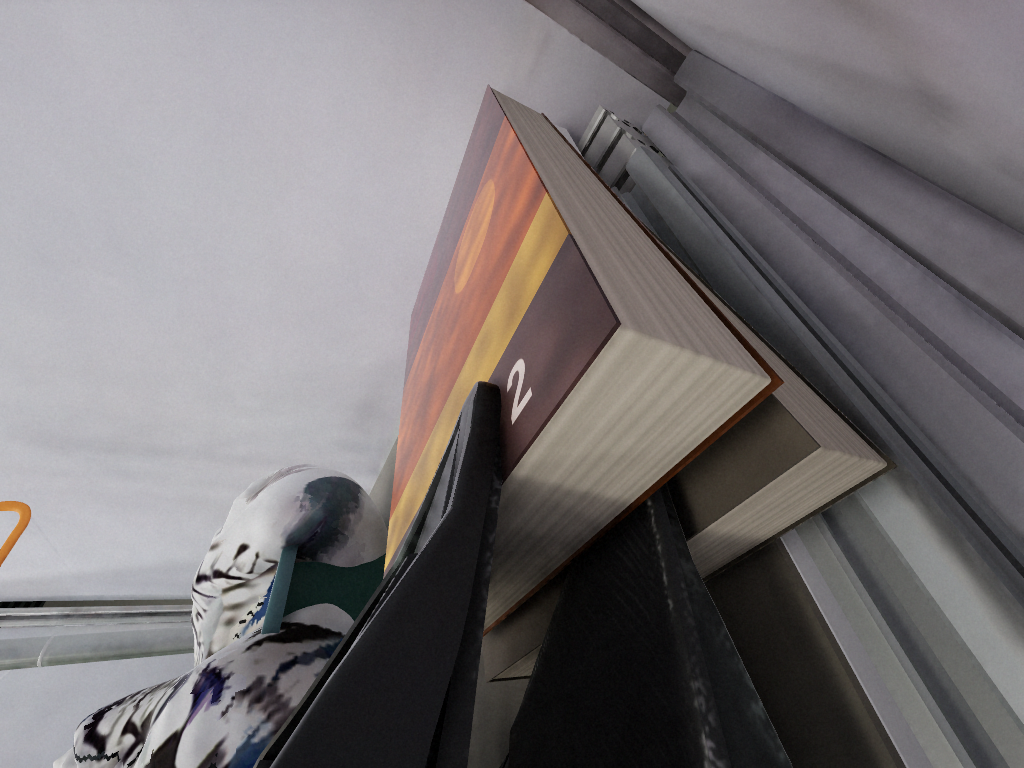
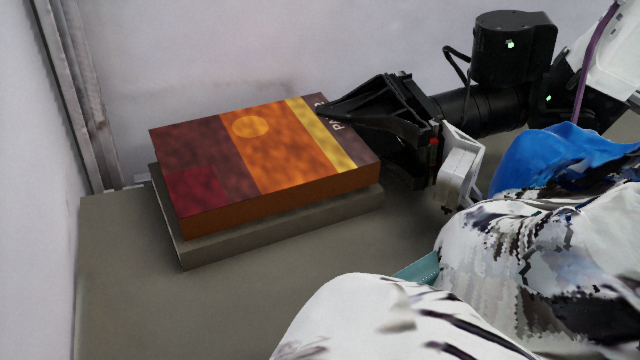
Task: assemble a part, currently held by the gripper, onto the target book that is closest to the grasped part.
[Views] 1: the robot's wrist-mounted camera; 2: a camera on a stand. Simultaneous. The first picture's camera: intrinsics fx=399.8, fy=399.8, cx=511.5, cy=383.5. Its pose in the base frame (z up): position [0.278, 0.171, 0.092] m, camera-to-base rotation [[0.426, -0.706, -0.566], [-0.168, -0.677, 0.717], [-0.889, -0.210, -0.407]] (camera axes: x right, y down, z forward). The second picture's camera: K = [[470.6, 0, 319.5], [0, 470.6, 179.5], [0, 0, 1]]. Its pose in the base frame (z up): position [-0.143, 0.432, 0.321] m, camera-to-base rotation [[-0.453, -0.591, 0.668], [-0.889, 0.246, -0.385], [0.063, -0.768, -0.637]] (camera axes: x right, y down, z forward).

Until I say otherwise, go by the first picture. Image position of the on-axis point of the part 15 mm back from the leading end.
(474, 326)
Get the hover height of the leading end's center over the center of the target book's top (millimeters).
7
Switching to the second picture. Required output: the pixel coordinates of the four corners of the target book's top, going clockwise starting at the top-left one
(146, 163), (325, 123), (386, 190), (179, 254)
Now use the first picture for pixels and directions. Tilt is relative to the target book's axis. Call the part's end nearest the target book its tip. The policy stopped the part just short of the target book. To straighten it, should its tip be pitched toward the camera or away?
Its tip should be pitched away from the camera.
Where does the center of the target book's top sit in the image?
(516, 352)
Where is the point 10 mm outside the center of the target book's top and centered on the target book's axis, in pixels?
(494, 346)
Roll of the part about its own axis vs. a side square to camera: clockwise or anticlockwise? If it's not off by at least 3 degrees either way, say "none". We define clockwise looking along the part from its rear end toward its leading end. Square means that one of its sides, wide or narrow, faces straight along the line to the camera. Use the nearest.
clockwise
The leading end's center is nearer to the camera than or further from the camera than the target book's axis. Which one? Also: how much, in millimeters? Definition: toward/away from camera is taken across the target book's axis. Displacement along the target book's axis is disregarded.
5 mm nearer
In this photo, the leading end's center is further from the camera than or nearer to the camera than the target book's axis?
nearer
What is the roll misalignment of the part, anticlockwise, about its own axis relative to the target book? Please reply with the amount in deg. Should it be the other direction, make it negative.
-1
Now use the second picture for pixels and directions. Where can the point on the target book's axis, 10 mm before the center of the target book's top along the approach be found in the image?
(265, 169)
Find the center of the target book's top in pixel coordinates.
(265, 177)
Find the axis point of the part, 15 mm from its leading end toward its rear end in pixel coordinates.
(262, 155)
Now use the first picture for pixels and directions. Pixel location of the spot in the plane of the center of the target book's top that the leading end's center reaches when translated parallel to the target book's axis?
(524, 340)
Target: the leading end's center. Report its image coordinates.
(509, 336)
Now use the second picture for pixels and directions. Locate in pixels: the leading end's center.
(263, 166)
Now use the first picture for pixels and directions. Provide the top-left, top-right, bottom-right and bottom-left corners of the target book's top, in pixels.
(536, 135), (821, 446), (485, 686), (450, 332)
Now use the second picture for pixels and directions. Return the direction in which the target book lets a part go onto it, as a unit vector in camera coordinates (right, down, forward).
[-0.06, 0.77, 0.64]
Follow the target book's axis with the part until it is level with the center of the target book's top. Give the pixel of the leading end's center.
(263, 172)
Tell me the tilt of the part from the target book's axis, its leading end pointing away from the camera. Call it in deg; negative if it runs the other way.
2
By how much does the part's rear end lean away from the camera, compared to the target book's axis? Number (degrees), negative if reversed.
-2
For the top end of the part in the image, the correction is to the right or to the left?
right
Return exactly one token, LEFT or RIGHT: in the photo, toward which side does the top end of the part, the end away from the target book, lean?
LEFT
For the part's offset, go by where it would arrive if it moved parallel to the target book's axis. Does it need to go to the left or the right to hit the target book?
right
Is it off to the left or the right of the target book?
left
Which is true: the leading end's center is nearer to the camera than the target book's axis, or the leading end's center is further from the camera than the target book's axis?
further
